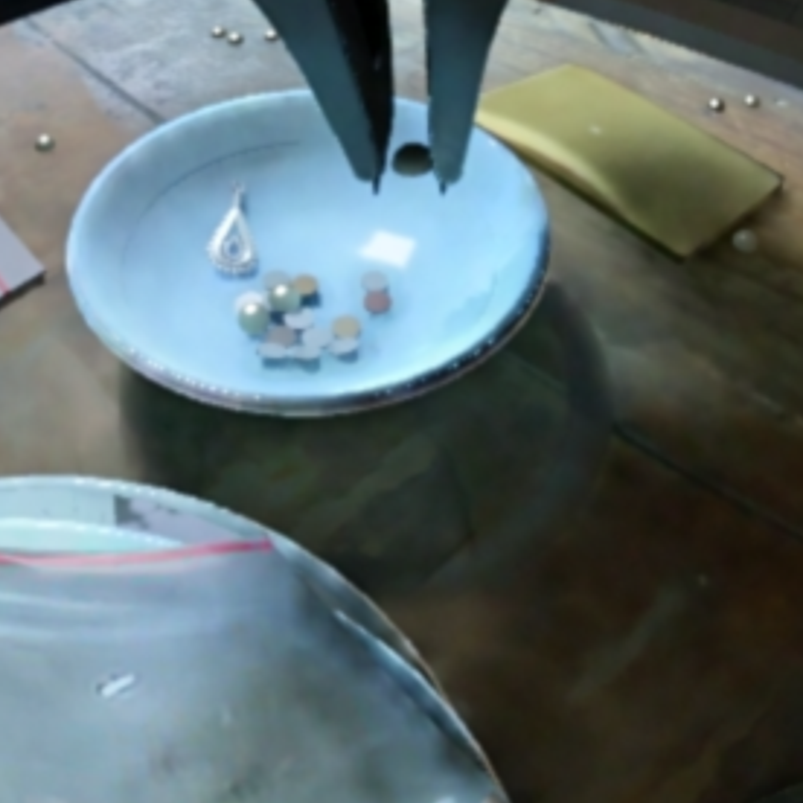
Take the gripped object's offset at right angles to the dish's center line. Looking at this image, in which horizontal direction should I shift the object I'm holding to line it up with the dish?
To the left.
